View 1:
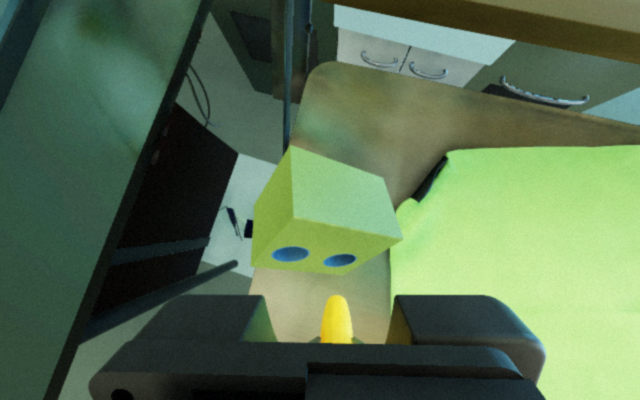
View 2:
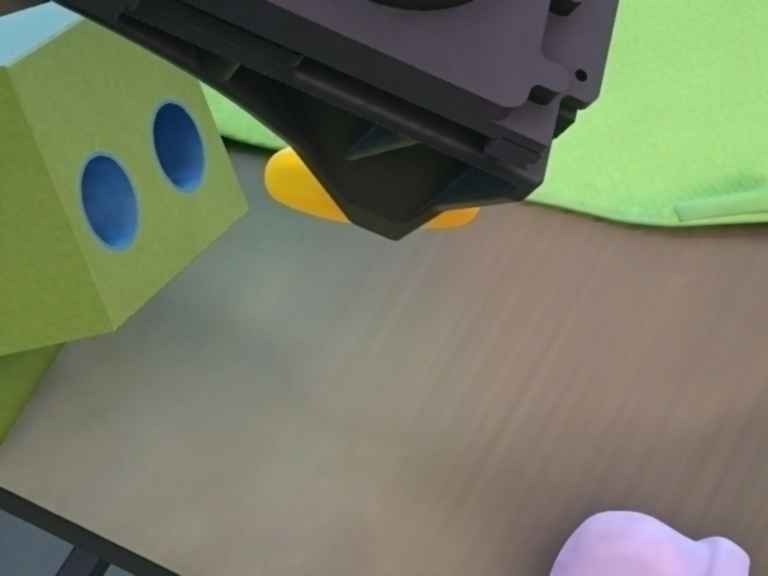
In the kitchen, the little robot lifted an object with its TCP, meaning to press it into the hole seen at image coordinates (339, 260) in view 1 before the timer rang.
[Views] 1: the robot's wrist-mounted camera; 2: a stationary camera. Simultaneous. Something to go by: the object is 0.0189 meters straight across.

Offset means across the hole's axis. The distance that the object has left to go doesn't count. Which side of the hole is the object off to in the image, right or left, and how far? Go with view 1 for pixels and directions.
Left, 5.1 mm
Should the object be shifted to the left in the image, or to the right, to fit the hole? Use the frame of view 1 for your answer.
It should be shifted to the right.
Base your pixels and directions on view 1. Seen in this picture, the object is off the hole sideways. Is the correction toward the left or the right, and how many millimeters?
Toward the right, 5.1 mm
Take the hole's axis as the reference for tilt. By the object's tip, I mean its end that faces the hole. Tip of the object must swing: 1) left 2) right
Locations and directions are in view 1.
1
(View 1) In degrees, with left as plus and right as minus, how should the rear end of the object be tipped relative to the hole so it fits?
-9°
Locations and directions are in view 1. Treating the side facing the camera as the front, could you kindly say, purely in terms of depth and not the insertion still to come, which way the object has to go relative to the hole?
Toward the front
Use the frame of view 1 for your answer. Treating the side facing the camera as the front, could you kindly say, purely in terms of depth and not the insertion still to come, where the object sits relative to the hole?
Behind it
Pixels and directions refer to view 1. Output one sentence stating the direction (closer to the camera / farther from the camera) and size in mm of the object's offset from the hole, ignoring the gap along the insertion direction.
The object is 11.2 mm farther from the camera.
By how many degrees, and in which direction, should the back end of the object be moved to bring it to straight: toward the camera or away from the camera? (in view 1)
14°, toward the camera
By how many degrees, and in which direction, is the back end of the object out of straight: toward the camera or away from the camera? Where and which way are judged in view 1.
14°, away from the camera
